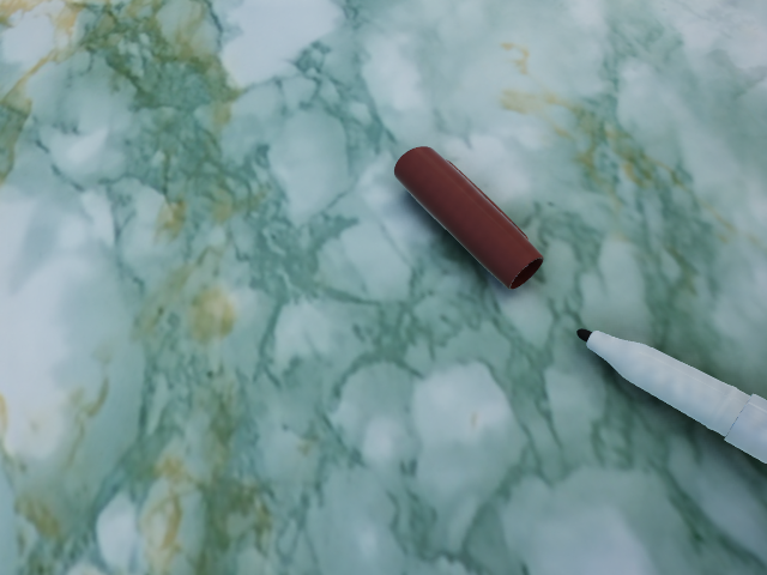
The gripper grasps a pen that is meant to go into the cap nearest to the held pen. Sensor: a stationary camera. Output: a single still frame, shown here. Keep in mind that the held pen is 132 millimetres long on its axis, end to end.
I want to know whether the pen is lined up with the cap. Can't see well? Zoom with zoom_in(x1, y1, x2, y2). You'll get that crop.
zoom_in(470, 210, 700, 440)
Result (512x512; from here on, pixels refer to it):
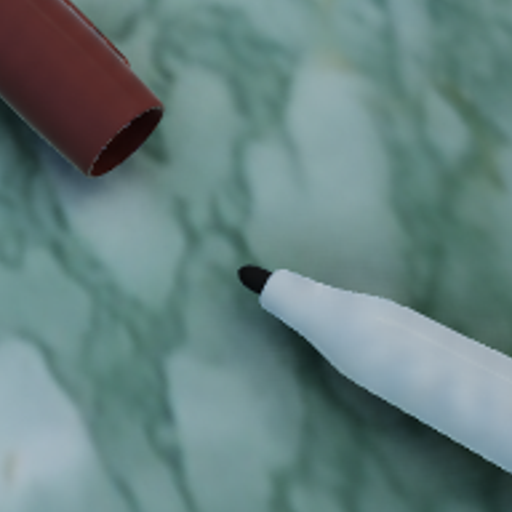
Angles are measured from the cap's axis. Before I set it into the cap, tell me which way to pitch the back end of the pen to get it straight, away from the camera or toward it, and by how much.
Away from the camera by 9.0°
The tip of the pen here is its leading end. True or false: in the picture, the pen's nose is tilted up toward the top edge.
False
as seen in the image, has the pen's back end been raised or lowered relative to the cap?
it's been raised.
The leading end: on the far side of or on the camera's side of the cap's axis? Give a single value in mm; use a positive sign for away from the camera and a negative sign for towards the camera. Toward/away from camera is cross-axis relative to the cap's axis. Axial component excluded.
+3
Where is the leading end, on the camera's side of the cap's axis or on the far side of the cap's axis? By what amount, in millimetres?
3 mm to the far side
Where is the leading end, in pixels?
(238, 269)
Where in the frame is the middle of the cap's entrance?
(126, 142)
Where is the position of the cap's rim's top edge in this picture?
(161, 109)
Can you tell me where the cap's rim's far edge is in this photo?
(134, 150)
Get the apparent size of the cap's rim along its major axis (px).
94
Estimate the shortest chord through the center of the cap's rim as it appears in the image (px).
24
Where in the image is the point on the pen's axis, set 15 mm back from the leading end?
(388, 349)
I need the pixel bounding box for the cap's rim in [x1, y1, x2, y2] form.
[92, 108, 161, 175]
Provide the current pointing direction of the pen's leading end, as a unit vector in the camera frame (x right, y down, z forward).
[-0.69, -0.43, 0.57]
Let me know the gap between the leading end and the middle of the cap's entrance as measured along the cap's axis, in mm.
16
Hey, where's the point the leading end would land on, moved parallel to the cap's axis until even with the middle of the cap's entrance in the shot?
(122, 155)
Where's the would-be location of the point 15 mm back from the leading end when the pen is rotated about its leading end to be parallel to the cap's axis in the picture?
(358, 387)
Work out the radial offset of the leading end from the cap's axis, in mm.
3
